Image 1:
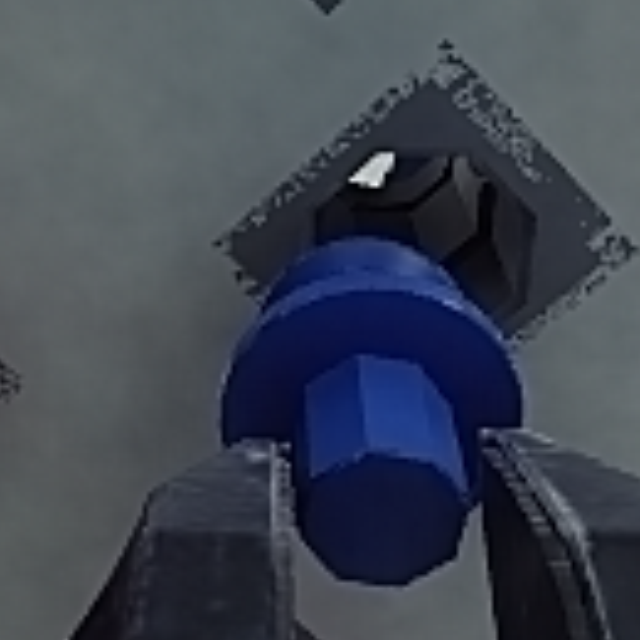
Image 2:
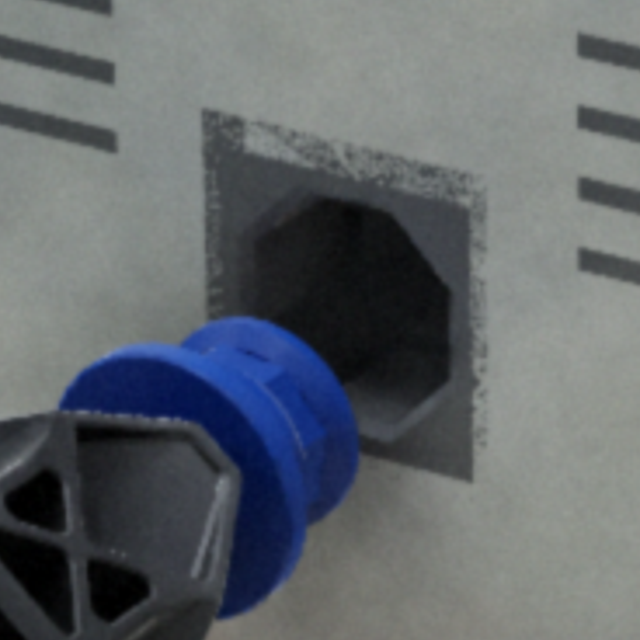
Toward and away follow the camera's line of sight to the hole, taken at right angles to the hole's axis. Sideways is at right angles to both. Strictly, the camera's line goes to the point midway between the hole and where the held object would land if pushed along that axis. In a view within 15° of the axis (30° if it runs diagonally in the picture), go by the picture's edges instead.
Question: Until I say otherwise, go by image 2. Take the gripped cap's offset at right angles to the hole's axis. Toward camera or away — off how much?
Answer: 5.1 mm away from the camera.
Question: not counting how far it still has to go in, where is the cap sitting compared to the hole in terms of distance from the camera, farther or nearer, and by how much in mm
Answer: farther, 5.1 mm
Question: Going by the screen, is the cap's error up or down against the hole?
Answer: The error is down on the screen.
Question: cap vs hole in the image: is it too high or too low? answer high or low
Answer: low
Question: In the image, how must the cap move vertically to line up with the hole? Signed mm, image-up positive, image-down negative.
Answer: +3.8 mm
